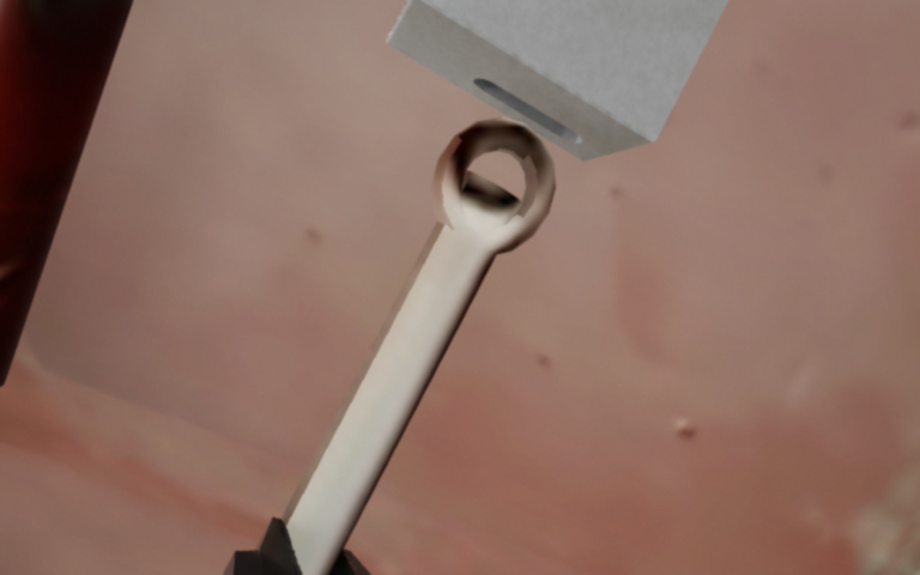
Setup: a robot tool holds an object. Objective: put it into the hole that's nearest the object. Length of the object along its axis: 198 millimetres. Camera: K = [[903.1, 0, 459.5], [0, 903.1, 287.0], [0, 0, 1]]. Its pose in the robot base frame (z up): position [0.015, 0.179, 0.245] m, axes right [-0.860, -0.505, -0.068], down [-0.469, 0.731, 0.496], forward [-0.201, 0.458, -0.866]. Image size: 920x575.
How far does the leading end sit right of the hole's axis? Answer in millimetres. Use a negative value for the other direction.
0.9
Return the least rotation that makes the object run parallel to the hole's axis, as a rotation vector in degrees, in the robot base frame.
[1, 0, 0]
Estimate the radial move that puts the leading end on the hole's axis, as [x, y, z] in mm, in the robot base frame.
[-2.8, 10.6, -17.2]
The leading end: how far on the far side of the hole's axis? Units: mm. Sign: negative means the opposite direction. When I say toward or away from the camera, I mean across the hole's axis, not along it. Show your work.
Leading end at [526, 124], hole at [528, 111]
Gap along the axis ≈ 8.2 mm
Pushed straight in, it lands at [544, 90]
Its miss has a component of 26.0 px towards the camera
Scale that way ≈ 1.28 px/mm
Offset = 26.0 / 1.28 = 20.3 mm
So: -20.3
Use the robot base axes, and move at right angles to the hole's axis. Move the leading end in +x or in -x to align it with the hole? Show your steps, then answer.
Move right ≈ -0.9 mm, along [-0.98, -0.09, 0.15]
Move away from the camera ≈ 20.3 mm, along [-0.18, 0.52, -0.84]
x: -0.9 × -0.98 + 20.3 × -0.18 = -2.8 mm
So: -x
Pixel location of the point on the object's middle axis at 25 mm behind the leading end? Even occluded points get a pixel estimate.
[471, 228]
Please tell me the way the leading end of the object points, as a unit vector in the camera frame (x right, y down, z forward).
[0.47, -0.88, 0.05]
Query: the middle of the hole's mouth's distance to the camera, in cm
21.6 cm
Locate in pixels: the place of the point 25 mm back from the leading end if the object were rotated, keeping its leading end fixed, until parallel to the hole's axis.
[471, 227]
